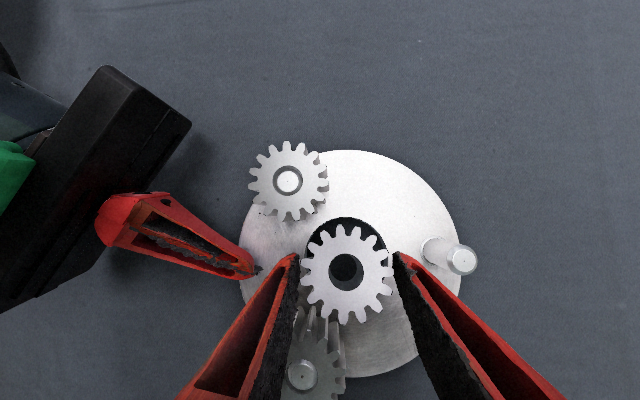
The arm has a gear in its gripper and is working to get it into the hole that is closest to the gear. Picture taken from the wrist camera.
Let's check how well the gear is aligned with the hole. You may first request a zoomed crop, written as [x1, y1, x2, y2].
[260, 160, 450, 350]
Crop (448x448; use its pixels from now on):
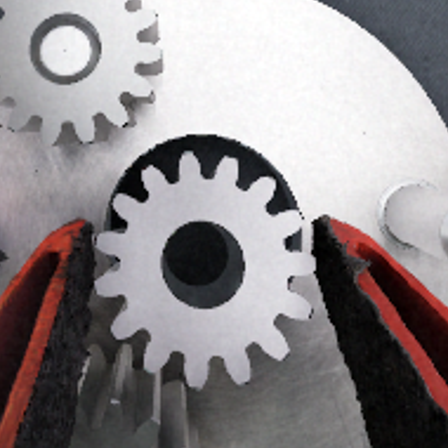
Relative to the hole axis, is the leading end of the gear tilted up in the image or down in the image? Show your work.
Leading end at [196, 252]
20 mm back along its center line: [201, 260]
If it were straight, that would be at [203, 280]
The difference has a component of 18.6 px up in the image
At about 5.16 px/mm, that's 18.6 / 5.16 = 3.6 mm
Its tail end leans asin(3.6 / 20) = 10° that way, so its leading end points down in the image
Final answer: down
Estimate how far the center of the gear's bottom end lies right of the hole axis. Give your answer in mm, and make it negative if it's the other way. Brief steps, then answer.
Leading end at [196, 252], hole at [202, 232]
Gap along the axis ≈ 8.4 mm
Pushed straight in, it lands at [194, 243]
Its miss has a component of 8.0 px left
Scale that way ≈ 3.85 px/mm
Offset = 8.0 / 3.85 = 2.1 mm
Final answer: -2.1
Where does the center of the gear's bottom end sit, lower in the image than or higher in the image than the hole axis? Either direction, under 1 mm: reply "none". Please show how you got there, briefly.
Leading end at [196, 252], hole at [202, 232]
Gap along the axis ≈ 8.4 mm
Pushed straight in, it lands at [194, 243]
Its miss has a component of 11.8 px down in the image
Scale that way ≈ 3.92 px/mm
Offset = 11.8 / 3.92 = 3.0 mm
Final answer: lower
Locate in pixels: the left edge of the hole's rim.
[105, 231]
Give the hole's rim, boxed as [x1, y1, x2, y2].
[106, 135, 300, 332]
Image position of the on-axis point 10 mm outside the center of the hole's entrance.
[205, 241]
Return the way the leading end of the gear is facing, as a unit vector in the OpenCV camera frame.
[0.07, 0.26, 0.96]
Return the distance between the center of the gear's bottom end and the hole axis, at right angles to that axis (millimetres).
3.6 mm
